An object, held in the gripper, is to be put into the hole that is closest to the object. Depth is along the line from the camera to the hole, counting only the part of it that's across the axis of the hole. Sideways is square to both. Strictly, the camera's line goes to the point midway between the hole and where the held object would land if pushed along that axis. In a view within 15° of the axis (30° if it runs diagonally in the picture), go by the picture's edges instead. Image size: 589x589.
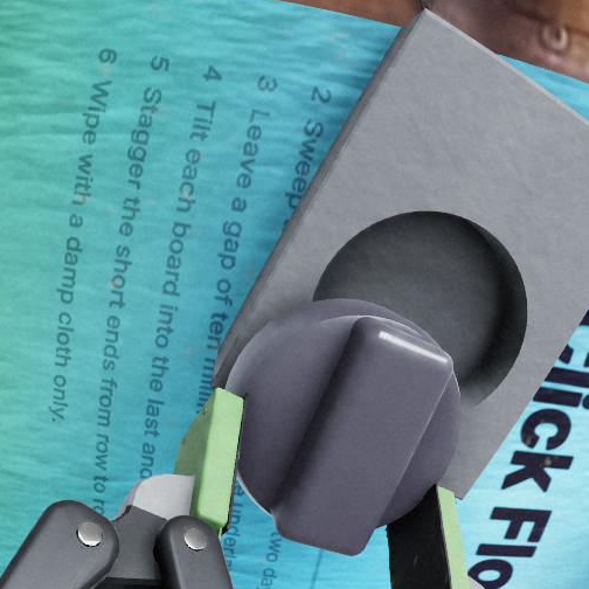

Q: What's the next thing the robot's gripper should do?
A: Swing the object's rear end 10 deg left, pivoting on its leading end. Shift the object 31.6 mm right and 9.1 mm towards the camera. Then push it straight in.

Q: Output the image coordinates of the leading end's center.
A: (336, 411)

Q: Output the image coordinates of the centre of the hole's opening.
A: (422, 324)

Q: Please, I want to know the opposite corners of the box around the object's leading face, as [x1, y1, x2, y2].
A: [222, 298, 441, 511]

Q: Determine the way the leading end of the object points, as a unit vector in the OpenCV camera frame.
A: [-0.26, -0.16, 0.95]

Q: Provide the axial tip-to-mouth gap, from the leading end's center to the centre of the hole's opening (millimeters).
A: 7.4 mm

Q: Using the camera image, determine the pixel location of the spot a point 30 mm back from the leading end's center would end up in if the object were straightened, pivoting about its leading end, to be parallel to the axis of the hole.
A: (350, 466)

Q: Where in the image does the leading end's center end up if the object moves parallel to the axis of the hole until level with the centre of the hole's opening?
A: (333, 399)
